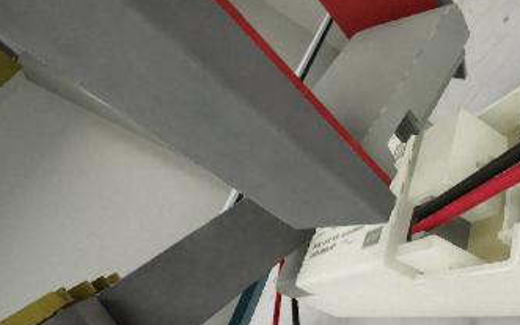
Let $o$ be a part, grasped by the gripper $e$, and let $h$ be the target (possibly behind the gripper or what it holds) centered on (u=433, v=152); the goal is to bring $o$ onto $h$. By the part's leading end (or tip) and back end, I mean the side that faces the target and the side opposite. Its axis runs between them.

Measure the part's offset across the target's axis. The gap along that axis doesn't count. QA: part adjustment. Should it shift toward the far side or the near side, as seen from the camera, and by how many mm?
Near side, 3 mm

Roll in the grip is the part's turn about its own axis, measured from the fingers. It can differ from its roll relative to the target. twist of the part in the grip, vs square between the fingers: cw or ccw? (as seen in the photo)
cw

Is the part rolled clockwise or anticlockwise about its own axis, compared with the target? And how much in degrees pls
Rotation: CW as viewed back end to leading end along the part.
12.0 degrees clockwise

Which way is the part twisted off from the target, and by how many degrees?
Clockwise, 12.0°

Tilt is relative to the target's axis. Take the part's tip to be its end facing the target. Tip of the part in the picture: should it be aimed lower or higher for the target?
higher

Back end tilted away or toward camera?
toward

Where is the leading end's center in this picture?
[392, 138]

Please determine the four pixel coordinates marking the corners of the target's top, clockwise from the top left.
[424, 130], [461, 104], [445, 181], [406, 200]

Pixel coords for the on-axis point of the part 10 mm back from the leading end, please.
[370, 105]

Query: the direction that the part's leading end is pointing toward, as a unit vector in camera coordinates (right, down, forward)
[0.55, 0.61, 0.57]

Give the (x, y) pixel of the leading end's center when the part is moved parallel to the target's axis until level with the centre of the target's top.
[424, 157]

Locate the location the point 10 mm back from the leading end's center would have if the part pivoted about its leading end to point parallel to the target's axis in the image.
[354, 115]

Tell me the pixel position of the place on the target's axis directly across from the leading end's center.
[400, 132]
